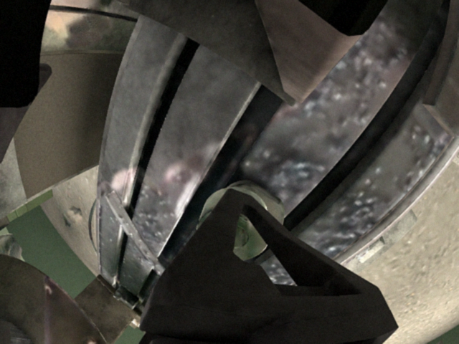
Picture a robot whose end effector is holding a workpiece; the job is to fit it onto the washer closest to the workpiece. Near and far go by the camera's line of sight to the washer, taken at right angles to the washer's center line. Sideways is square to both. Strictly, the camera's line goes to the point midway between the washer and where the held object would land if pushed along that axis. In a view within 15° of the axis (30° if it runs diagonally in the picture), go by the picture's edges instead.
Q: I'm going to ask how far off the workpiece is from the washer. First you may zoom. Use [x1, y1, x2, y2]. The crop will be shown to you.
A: [180, 130, 330, 280]
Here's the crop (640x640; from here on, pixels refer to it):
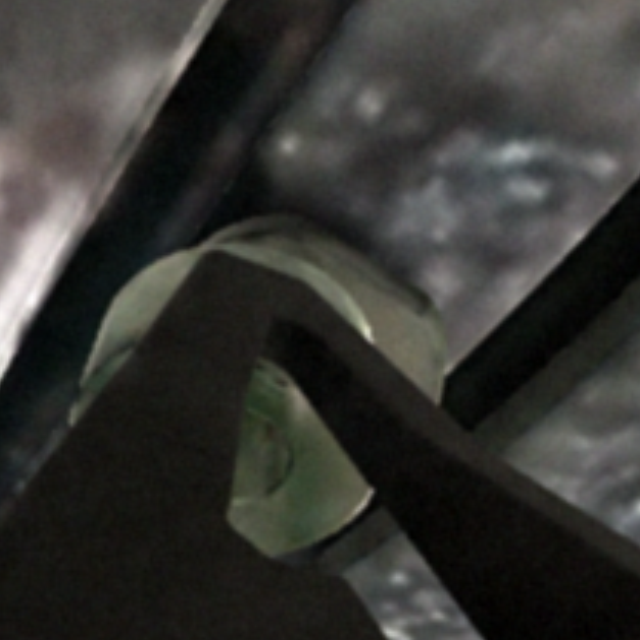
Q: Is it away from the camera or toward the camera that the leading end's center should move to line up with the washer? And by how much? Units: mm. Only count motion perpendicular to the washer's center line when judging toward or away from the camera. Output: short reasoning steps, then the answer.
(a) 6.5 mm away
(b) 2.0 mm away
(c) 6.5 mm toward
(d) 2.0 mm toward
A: Leading end at (235, 363), washer at (293, 366)
Gap along the axis ≈ 8.5 mm
Pushed straight on, it lands at (253, 333)
Its miss has a component of 10.3 px toward the camera
Scale that way ≈ 5.11 px/mm
Offset = 10.3 / 5.11 = 2.0 mm
Final answer: b
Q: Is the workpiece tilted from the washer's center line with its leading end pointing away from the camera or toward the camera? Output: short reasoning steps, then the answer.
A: Leading end at (235, 363)
10 mm back along its center line: (230, 406)
If it were straight, that would be at (211, 403)
The difference has a component of 5.0 px toward the camera
At about 5.35 px/mm, that's 5.0 / 5.35 = 0.9 mm
Its back end leans asin(0.9 / 10) = 5° that way, so its leading end points away from the camera
Final answer: away
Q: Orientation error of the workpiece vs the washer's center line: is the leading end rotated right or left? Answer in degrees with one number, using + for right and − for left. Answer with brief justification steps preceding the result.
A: Leading end at (235, 363)
10 mm back along its center line: (230, 406)
If it were straight, that would be at (211, 403)
The difference has a component of 17.7 px right
At about 7.33 px/mm, that's 17.7 / 7.33 = 2.4 mm
Its back end leans asin(2.4 / 10) = 14° that way, so its leading end points left
Final answer: -14
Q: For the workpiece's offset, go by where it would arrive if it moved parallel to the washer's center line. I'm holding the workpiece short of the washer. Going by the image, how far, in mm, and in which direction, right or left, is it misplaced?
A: 7.8 mm, left
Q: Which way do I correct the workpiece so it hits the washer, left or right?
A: right
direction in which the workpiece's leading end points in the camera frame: [0.09, -0.40, 0.91]
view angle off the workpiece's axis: 36°
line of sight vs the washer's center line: 38°
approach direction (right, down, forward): [0.35, -0.38, 0.86]
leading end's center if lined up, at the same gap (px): (277, 398)
